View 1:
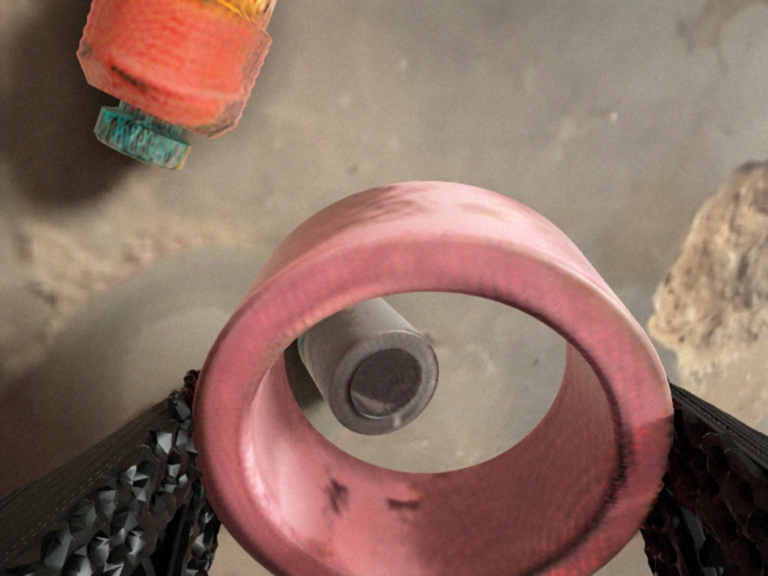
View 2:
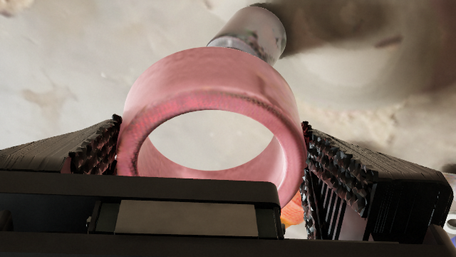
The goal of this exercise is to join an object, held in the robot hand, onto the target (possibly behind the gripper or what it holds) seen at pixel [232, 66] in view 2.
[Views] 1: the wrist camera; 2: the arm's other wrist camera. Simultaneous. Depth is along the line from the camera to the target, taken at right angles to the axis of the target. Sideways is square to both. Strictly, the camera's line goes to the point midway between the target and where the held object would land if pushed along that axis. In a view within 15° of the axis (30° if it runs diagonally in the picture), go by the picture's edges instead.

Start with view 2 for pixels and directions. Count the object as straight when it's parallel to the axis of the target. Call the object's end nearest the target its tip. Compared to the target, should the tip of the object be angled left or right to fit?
Right.
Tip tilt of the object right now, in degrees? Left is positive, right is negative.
+21.3°
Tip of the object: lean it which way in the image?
Right
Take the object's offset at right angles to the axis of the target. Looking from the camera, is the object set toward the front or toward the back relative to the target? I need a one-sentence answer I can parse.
It is set toward the back.
